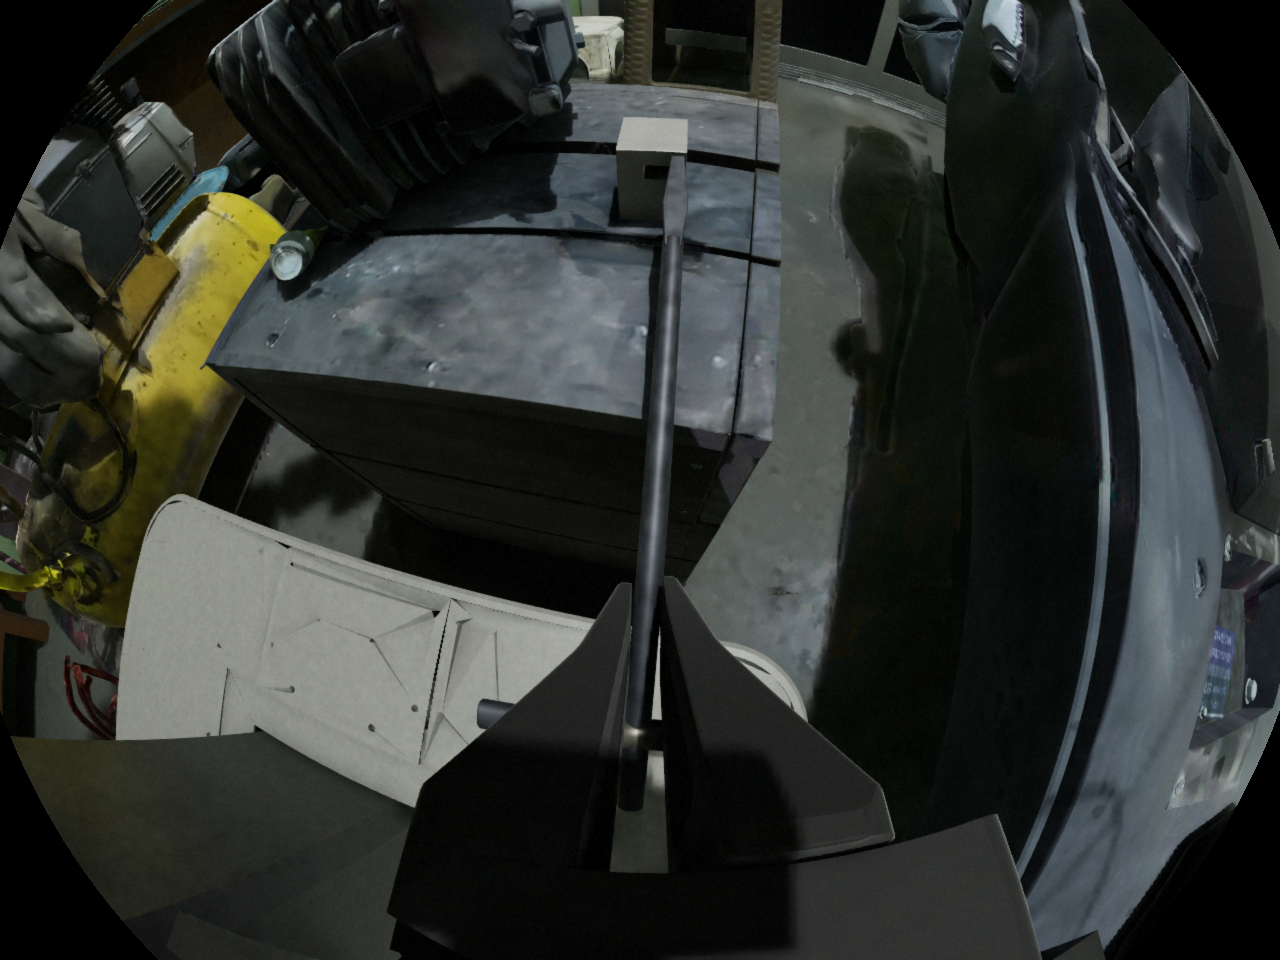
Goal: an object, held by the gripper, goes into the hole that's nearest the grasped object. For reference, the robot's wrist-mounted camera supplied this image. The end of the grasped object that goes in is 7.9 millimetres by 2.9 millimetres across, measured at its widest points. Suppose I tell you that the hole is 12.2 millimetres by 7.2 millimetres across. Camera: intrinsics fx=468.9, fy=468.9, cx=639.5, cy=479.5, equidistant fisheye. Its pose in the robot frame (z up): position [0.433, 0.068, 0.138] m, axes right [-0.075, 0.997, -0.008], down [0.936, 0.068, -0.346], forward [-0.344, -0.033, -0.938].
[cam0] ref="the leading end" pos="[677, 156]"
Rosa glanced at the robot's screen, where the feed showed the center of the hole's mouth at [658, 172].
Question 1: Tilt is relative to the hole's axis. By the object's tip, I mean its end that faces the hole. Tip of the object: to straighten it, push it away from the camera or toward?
Away
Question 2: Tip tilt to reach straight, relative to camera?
7.1° away from the camera.
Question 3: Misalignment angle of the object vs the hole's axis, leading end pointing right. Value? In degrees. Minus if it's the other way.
0.1
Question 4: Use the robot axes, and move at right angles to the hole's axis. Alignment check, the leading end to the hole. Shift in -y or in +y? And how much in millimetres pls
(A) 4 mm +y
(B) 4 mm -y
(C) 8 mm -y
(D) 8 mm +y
C
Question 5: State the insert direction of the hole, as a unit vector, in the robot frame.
[-1.00, 0.00, 0.00]
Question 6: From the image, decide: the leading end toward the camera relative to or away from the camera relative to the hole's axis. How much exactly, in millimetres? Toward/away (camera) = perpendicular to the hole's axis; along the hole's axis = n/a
Toward, 11 mm
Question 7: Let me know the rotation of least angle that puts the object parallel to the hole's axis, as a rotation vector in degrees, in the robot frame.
[0, -7, 0]
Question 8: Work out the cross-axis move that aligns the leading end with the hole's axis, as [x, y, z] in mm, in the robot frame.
[0.0, -7.7, -11.2]
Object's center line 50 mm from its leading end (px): [672, 245]
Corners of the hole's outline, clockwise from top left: [643, 165], [673, 166], [672, 180], [643, 178]
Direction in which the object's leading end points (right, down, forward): [0.08, -0.97, 0.23]
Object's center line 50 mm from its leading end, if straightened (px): [674, 232]
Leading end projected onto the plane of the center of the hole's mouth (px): [678, 151]
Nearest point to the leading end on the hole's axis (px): [657, 177]
